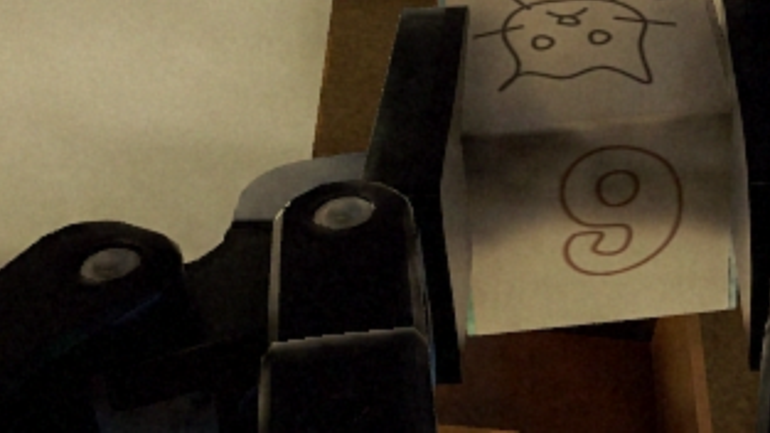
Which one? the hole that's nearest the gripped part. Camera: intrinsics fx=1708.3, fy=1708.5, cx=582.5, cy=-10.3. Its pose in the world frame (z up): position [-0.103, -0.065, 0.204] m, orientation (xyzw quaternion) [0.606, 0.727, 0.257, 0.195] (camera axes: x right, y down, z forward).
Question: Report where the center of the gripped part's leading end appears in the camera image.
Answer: (587, 230)

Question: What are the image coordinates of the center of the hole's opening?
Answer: (564, 332)

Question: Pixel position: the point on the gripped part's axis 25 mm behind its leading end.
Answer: (580, 64)

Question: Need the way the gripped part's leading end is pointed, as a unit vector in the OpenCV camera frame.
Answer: [0.03, 0.80, 0.60]

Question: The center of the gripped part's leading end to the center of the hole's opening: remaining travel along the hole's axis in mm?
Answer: 17.7 mm

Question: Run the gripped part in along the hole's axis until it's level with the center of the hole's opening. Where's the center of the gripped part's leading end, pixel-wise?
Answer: (560, 331)

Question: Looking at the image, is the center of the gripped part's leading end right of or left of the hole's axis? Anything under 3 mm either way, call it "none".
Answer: none

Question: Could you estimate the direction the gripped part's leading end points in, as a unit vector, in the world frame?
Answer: [0.98, 0.22, 0.01]

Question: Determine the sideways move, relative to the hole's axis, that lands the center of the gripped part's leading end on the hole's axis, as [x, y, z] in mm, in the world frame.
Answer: [0.0, 0.5, 0.1]

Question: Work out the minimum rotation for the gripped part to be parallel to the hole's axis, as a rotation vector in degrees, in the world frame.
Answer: [0, 1, -13]

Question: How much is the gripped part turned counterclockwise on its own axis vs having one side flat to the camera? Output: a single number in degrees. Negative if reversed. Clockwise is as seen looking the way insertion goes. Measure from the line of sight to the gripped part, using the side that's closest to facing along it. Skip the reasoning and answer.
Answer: 5

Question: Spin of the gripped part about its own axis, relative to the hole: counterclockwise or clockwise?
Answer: Counterclockwise

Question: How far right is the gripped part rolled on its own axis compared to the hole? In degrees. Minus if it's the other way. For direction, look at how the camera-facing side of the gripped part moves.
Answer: 4

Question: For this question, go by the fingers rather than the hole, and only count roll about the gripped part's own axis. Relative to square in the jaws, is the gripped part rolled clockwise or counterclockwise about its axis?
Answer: Counterclockwise

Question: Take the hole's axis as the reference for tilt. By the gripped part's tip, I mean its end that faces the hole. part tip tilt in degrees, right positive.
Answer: 13
